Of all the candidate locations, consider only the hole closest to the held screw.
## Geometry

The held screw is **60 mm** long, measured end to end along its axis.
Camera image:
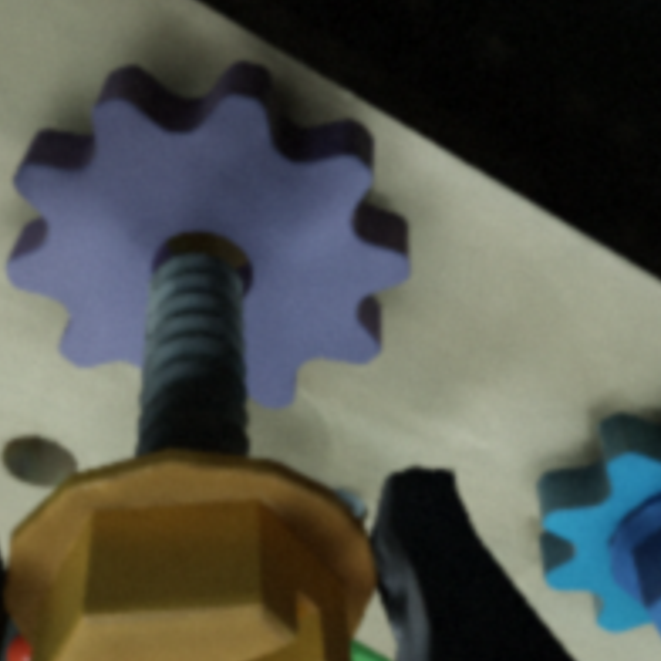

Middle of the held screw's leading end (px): (199, 282)
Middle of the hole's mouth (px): (202, 273)
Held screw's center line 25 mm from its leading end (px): (197, 417)
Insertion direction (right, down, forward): [0.11, -0.63, 0.77]
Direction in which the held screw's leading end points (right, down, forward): [-0.03, -0.60, 0.80]
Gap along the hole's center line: 4.0 mm
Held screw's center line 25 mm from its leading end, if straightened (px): (167, 424)
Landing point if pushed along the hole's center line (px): (203, 263)
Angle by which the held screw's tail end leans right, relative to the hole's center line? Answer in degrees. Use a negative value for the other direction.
6.9
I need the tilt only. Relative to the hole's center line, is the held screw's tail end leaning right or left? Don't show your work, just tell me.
Right
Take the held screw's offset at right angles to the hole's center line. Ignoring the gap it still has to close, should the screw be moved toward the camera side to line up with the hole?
No
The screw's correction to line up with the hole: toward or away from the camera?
Away
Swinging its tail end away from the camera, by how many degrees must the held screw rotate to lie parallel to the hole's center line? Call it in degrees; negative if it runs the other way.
4.2
